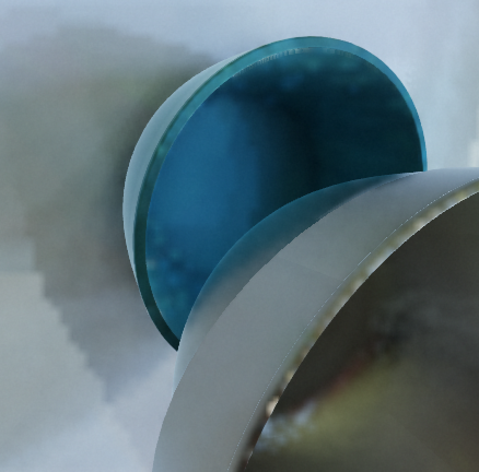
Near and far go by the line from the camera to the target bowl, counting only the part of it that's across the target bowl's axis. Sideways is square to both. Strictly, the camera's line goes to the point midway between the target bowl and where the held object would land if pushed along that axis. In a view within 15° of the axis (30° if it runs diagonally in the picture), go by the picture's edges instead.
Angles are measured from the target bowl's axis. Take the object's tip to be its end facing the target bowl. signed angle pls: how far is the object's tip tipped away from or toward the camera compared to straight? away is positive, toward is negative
+2°
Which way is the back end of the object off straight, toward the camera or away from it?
Toward the camera, by 2°.
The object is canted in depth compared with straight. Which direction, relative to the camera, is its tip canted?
Away from the camera
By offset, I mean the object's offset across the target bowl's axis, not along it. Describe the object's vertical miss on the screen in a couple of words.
Too far down
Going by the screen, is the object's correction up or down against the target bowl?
The correction is up on the screen.
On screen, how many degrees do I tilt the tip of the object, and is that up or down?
2°, up
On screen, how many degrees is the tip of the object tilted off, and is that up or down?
2°, down
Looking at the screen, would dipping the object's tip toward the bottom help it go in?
No
